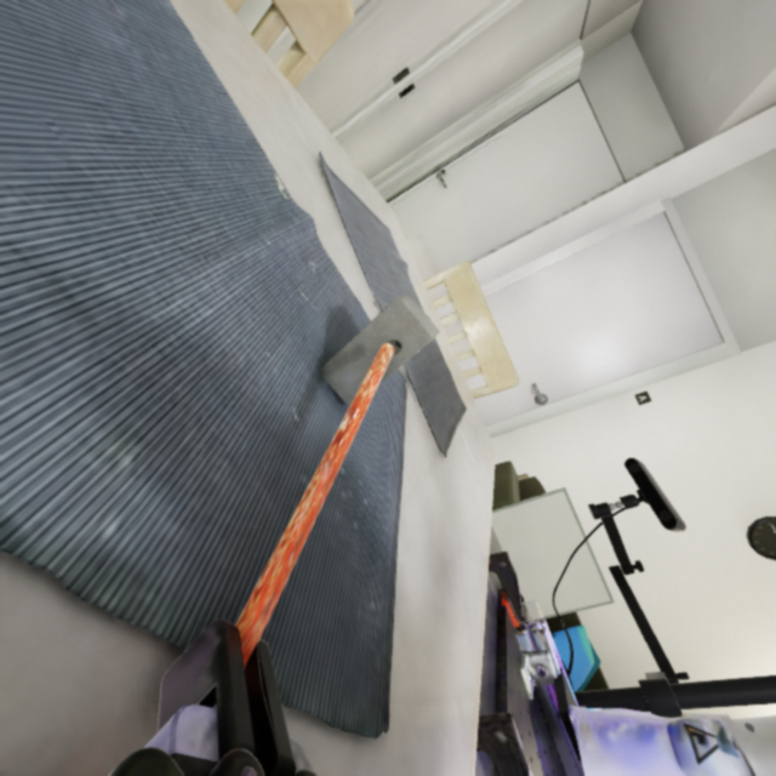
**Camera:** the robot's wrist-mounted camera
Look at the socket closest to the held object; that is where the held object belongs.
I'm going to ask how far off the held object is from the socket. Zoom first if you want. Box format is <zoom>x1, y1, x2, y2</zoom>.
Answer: <zoom>320, 280, 450, 410</zoom>
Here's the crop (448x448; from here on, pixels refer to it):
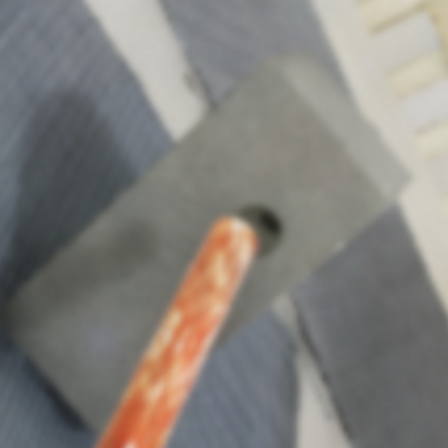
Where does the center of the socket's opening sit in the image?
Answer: (255, 231)
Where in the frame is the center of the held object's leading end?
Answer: (234, 237)
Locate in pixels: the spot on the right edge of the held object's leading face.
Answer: (257, 239)
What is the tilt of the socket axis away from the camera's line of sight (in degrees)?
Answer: 16.1 deg
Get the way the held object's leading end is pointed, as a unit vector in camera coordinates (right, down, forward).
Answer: [0.28, -0.65, 0.70]
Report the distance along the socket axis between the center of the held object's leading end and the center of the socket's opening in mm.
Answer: Unclear at this size: probably 15 to 39 mm. A closer look would help.
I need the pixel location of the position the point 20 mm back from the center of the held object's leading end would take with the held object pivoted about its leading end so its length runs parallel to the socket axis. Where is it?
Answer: (205, 259)
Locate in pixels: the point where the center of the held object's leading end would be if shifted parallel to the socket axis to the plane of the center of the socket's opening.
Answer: (262, 217)
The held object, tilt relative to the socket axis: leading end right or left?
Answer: Right
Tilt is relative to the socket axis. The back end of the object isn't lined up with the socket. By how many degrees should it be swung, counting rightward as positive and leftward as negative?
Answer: +4.1°
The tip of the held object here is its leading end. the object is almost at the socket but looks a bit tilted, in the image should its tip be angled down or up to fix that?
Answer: its tip should be angled down.
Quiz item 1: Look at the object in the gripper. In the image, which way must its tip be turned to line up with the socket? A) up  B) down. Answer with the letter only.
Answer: B
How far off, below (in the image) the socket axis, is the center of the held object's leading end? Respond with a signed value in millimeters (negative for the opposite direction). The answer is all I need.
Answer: -2.9
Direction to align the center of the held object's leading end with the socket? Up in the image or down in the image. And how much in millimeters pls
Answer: Down, 2.9 mm
